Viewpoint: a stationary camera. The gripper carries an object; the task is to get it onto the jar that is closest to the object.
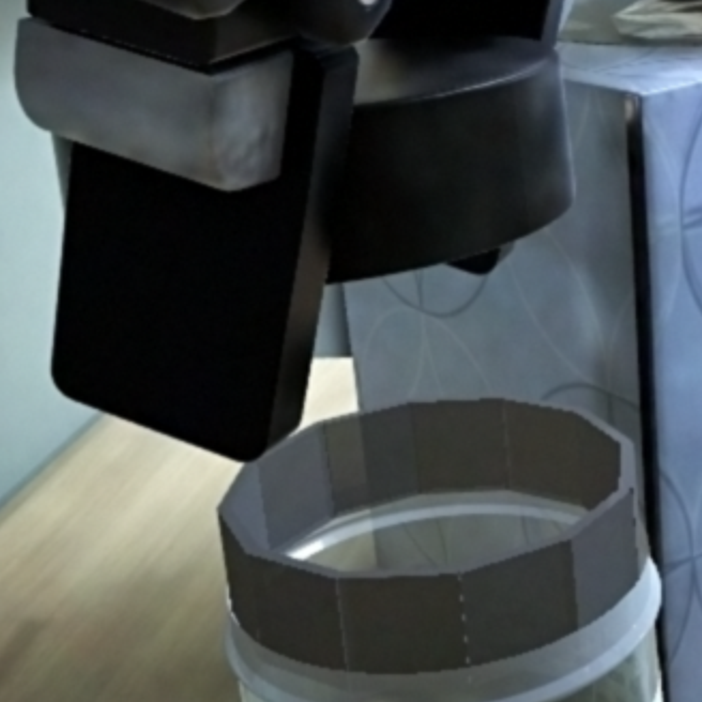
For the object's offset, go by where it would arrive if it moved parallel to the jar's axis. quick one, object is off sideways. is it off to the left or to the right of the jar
to the left

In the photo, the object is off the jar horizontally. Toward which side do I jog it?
The right side

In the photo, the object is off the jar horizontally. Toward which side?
The left side
